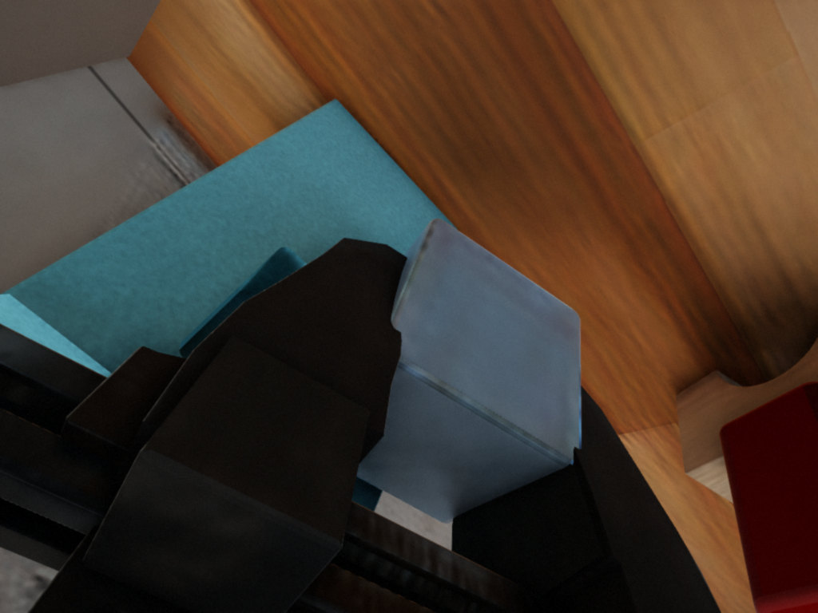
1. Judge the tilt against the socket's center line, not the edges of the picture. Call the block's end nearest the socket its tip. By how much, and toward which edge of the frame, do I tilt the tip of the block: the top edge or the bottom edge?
9° toward the top edge

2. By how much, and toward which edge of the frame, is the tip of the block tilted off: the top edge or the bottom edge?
9° toward the bottom edge

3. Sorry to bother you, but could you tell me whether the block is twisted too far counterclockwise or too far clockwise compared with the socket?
Counterclockwise

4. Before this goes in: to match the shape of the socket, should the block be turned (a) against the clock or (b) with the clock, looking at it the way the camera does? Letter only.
b

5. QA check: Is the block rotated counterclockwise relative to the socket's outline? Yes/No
Yes

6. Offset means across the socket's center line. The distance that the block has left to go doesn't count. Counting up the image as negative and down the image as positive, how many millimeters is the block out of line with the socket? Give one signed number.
+17.6 mm

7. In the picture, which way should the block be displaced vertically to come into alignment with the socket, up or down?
Up

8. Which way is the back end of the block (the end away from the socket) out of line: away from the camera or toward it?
Toward it

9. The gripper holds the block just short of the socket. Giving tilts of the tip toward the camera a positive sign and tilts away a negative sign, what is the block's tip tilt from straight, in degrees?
-6°

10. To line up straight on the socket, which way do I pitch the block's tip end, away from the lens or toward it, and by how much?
Toward the lens, 6°

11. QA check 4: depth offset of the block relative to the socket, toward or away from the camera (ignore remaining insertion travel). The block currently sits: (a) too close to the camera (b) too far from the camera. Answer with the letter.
b

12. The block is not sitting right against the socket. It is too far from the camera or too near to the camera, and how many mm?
Too far from the camera, by 7.4 mm.
